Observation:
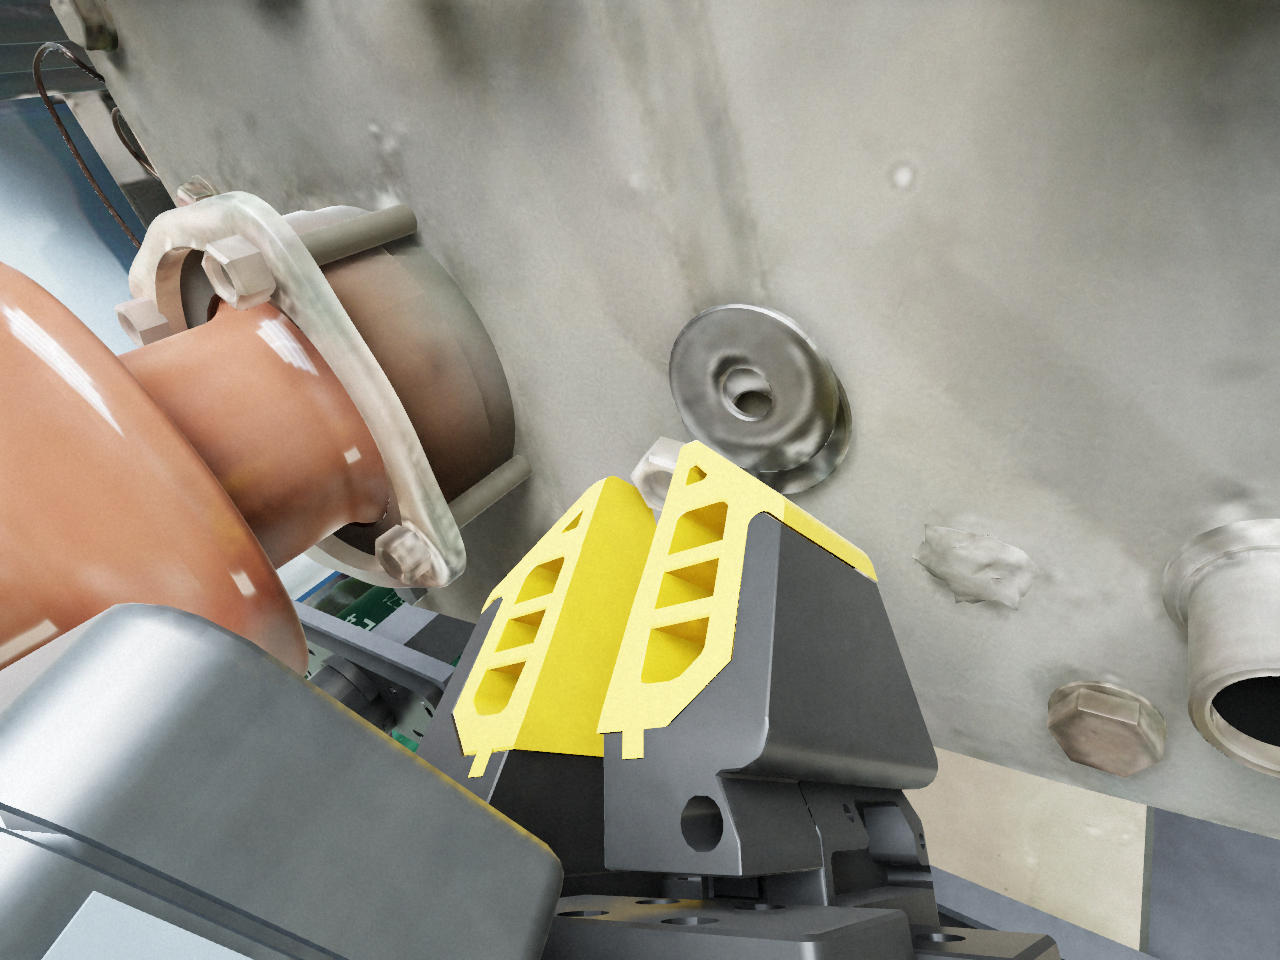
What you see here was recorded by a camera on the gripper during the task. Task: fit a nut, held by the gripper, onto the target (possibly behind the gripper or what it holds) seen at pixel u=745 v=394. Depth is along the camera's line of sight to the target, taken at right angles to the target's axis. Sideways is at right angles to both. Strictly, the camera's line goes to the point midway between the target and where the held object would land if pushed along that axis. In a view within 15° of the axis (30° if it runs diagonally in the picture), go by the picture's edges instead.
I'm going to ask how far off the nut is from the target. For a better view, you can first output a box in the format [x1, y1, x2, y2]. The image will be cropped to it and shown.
[590, 210, 920, 540]
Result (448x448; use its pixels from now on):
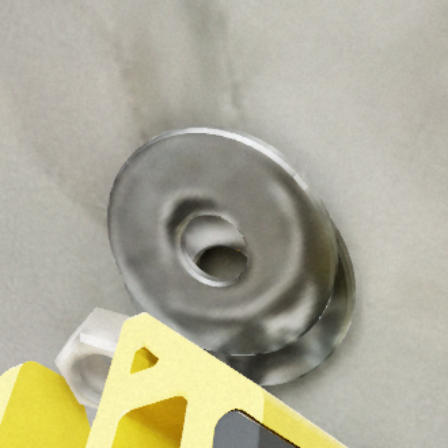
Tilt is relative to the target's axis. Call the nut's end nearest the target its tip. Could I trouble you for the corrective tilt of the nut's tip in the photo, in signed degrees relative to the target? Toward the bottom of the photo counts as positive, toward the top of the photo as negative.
+10°
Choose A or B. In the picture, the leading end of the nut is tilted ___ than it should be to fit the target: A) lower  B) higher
B
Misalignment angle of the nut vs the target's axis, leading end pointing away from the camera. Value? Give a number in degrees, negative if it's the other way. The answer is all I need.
2
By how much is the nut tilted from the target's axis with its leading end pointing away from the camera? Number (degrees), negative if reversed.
2
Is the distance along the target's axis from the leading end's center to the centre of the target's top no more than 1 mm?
no
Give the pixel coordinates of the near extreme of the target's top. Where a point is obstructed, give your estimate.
(291, 170)
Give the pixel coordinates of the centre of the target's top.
(211, 250)
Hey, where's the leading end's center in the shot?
(120, 350)
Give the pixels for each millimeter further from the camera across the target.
4.6
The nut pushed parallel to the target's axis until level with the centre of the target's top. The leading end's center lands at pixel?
(193, 277)
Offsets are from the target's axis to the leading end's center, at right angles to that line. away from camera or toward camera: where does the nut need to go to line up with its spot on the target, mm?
toward camera, 7.2 mm
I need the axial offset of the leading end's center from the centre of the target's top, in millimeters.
25.8 mm
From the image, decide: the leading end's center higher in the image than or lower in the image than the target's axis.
lower
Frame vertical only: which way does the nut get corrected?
Toward the top
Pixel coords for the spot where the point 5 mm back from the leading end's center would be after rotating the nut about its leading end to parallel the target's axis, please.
(104, 366)
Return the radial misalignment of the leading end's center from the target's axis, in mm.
7.3 mm
